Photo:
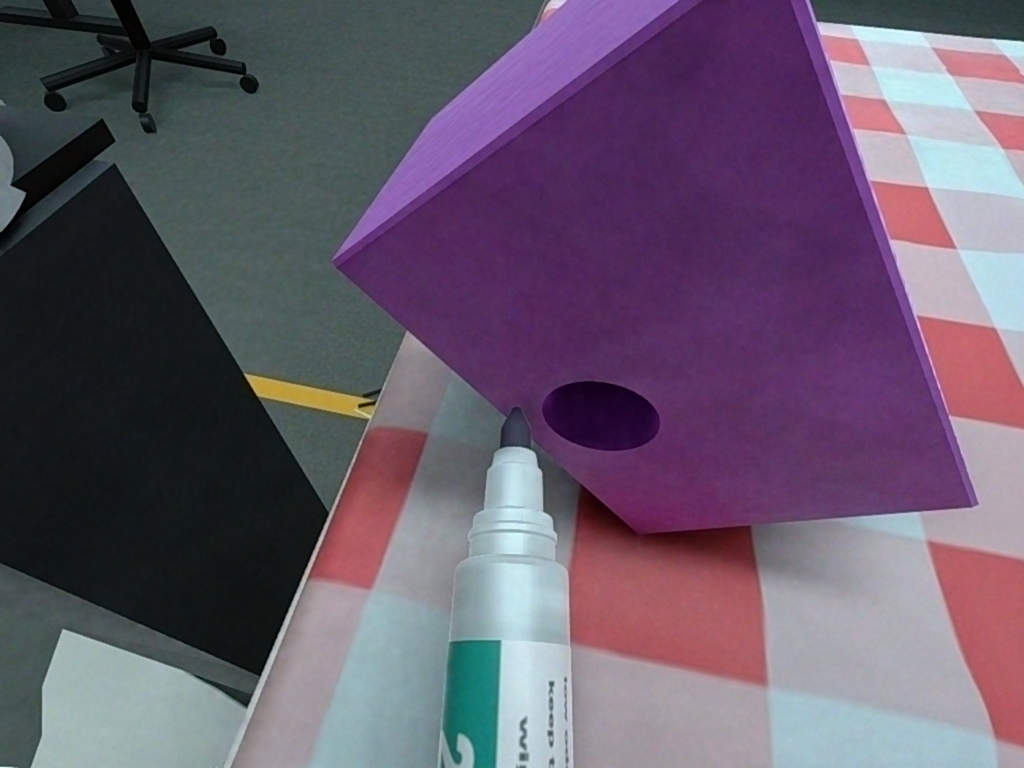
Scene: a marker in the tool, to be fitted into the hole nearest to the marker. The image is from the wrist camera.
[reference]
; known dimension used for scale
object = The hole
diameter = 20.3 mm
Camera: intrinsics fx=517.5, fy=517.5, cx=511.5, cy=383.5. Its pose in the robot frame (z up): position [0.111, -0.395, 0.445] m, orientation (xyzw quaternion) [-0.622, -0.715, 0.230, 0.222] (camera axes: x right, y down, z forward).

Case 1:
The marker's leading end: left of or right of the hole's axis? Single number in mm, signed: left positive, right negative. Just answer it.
14
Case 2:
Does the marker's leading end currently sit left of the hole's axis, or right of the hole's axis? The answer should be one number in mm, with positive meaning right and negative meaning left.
-14
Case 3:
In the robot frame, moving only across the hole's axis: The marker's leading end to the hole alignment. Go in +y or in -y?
+y
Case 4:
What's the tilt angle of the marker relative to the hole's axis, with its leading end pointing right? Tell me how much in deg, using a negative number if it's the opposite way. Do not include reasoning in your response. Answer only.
-12
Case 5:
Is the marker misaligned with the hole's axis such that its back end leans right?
yes
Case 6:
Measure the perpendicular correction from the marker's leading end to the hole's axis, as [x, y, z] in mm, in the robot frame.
[1.5, 14.0, -2.0]
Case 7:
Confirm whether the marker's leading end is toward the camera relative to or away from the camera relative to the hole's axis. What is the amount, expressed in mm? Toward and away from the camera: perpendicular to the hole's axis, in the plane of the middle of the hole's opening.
2 mm toward
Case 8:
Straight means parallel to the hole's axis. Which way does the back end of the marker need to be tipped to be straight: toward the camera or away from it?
The back end needs to be tipped toward the camera.
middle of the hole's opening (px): (599, 418)
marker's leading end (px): (516, 407)
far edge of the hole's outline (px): (589, 448)
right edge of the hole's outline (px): (658, 432)
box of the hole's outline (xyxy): [542, 381, 660, 450]
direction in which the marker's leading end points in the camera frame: [0.03, -0.86, 0.51]
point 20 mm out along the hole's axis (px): (581, 526)
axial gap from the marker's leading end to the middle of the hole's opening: 3 mm
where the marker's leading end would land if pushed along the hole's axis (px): (520, 394)
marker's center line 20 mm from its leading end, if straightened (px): (485, 516)
